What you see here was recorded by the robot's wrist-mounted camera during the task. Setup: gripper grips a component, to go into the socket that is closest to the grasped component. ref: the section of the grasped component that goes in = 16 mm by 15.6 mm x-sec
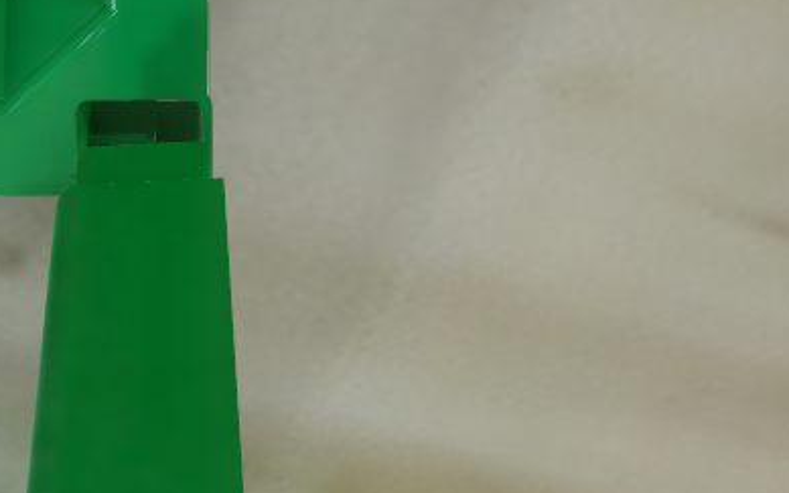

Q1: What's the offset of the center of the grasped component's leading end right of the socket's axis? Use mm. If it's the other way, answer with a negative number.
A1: 1
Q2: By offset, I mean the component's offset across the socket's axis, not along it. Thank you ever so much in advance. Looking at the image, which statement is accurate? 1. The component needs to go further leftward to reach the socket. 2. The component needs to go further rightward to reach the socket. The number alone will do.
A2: 1
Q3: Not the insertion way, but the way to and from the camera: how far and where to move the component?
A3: 5 mm farther from the camera
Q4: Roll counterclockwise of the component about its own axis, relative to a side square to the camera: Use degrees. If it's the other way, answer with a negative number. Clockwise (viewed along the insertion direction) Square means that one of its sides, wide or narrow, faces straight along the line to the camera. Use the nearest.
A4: 4.9
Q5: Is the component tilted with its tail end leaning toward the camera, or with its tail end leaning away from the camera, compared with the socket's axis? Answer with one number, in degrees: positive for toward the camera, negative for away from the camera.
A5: 2.7
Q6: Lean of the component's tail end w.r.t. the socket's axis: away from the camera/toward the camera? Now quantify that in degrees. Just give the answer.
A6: 2.7 degrees toward
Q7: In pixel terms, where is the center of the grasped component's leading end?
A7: (145,198)
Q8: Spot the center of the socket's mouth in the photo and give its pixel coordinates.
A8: (140,153)
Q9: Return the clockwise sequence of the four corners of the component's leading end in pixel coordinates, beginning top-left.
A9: (74,146), (206,139), (212,248), (87,254)
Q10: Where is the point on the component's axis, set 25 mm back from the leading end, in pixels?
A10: (143,325)
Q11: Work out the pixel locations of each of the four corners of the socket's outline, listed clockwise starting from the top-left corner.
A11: (75,101), (201,100), (201,203), (82,203)
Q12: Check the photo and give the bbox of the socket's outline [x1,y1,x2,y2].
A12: [75, 100, 201, 203]
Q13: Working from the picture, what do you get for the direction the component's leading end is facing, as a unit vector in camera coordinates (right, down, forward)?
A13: [-0.01, -0.61, 0.80]
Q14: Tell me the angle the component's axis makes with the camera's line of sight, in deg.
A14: 32.9
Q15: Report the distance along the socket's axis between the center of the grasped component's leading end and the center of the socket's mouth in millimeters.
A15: 16 mm
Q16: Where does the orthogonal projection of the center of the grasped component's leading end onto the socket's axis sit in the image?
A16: (136,228)
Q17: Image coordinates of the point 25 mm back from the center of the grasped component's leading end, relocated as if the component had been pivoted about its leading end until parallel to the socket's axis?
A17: (138,334)
